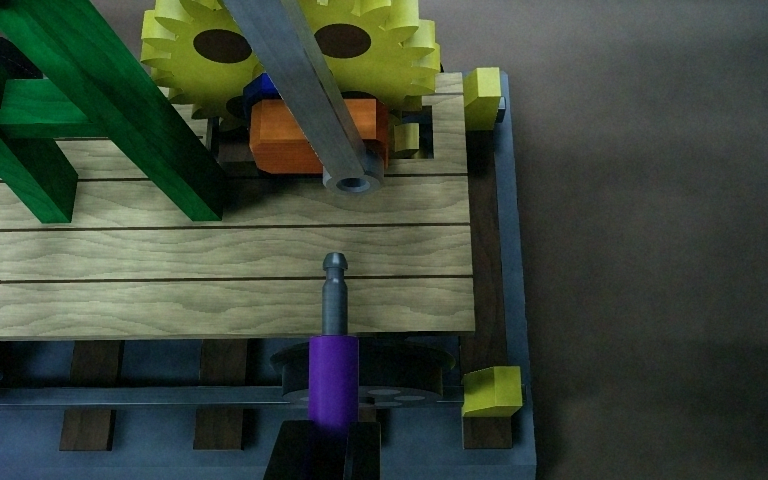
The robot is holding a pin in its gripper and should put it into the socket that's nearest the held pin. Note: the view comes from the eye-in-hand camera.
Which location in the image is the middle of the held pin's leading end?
(335, 254)

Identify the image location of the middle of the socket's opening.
(353, 184)

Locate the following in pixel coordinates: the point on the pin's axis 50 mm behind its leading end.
(333, 475)

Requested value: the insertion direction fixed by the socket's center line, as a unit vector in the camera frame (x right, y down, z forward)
[-0.01, -0.94, 0.34]

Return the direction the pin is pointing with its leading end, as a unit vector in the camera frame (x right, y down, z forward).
[-0.01, -0.97, 0.24]

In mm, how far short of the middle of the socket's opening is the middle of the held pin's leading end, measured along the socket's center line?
18.1 mm

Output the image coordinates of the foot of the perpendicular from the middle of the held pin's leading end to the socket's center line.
(352, 254)

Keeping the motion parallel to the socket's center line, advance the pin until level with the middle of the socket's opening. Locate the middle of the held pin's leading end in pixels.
(336, 184)

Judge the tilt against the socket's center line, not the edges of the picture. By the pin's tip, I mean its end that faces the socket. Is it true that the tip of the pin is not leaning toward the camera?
No

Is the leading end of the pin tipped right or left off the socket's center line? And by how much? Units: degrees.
0°
